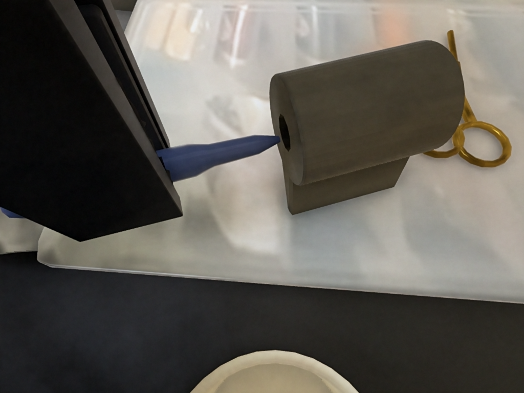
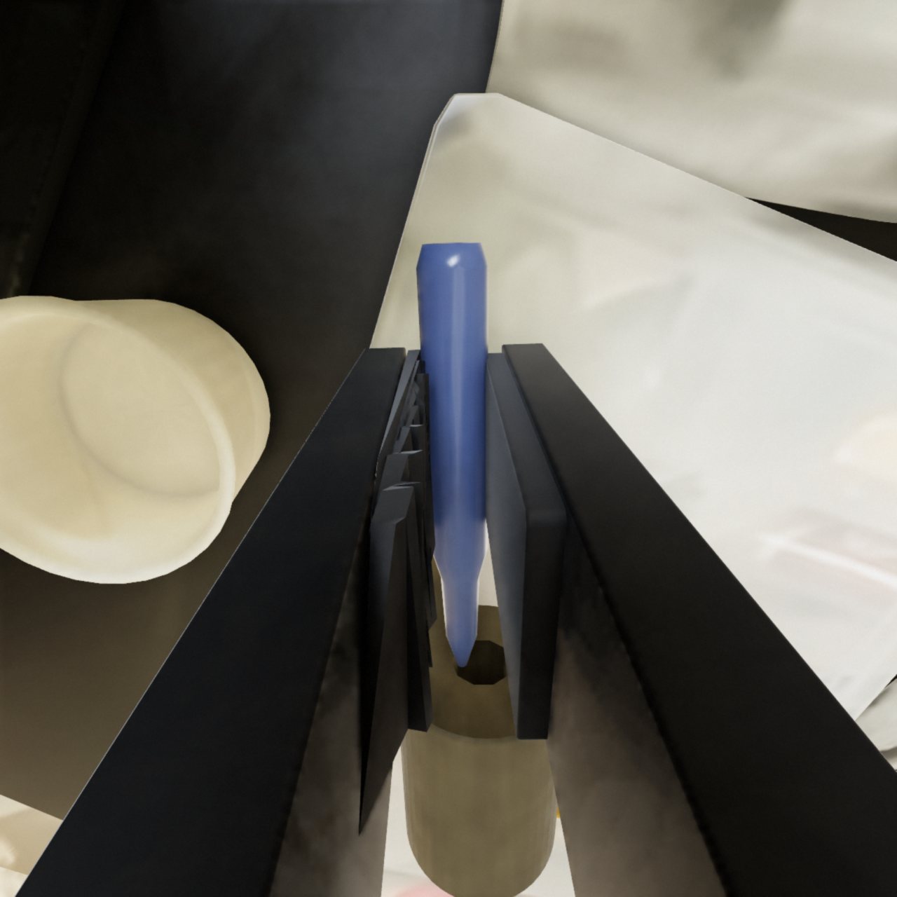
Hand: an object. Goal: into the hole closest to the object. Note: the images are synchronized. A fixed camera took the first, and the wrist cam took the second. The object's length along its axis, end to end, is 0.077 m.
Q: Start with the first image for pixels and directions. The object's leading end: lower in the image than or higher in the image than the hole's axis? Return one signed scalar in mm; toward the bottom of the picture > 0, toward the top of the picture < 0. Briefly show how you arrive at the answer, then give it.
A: Leading end at [279, 139], hole at [284, 133]
Gap along the axis ≈ 3.2 mm
Pushed straight in, it lands at [289, 136]
Its miss has a component of 4.6 px toward the bottom of the picture
Scale that way ≈ 3.21 px/mm
Offset = 4.6 / 3.21 = 1.4 mm
Answer: 1.4
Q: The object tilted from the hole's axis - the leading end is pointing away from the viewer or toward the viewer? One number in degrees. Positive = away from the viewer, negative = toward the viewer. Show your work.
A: If it were straight, the object would be seen about 79° from end-on
It's seen about 77° from end-on
Its rear end leans 79 - 77 = 2° toward the viewer, so its leading end points away from the viewer
Answer: 2
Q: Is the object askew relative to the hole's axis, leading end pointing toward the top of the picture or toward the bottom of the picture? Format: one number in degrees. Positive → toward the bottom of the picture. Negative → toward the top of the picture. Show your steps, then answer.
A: Leading end at [279, 139]
30 mm back along its center line: [182, 162]
If it were straight, that would be at [183, 163]
The difference has a component of 0.7 px toward the top of the picture
At about 3.44 px/mm, that's 0.7 / 3.44 = 0.2 mm
Its rear end leans asin(0.2 / 30) = 0° that way
Answer: 0
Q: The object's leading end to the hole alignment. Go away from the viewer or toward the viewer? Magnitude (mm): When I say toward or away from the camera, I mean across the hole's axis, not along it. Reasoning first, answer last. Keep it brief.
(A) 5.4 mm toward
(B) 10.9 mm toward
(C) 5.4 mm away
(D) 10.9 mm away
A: The first image: leading end at [279, 139], hole at [284, 133]
The second image: leading end at [462, 663], hole at [481, 661]
Let g be the gap along the axis, d the offset away from the first image's camera, and s the offset downward in the first image
s ≈ 1.4 mm
In the first image it looks 1.9 mm out along the axis: 0.98 g + 0.22 d = 1.9
In the second image it looks -3.9 mm across the axis (right is positive): 0.5 d - 0.87 s = -3.9
Solving: g = 3.1 mm, d = -5.4 mm
Answer: C
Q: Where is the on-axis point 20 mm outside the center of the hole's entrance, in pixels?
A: [224, 147]
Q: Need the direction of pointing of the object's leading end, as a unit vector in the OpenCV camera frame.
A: [0.96, -0.26, 0.12]
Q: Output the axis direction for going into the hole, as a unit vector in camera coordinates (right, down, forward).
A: [0.96, -0.26, 0.09]
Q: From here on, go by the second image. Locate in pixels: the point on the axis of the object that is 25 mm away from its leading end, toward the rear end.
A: [459, 559]
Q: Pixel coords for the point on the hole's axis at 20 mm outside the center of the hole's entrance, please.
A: [483, 581]
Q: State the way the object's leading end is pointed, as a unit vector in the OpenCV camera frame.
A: [0.03, 0.91, 0.41]
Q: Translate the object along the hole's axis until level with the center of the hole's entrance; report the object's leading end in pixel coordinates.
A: [462, 675]
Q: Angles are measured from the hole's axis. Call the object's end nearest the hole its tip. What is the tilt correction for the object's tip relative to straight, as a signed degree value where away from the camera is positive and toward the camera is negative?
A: -2°
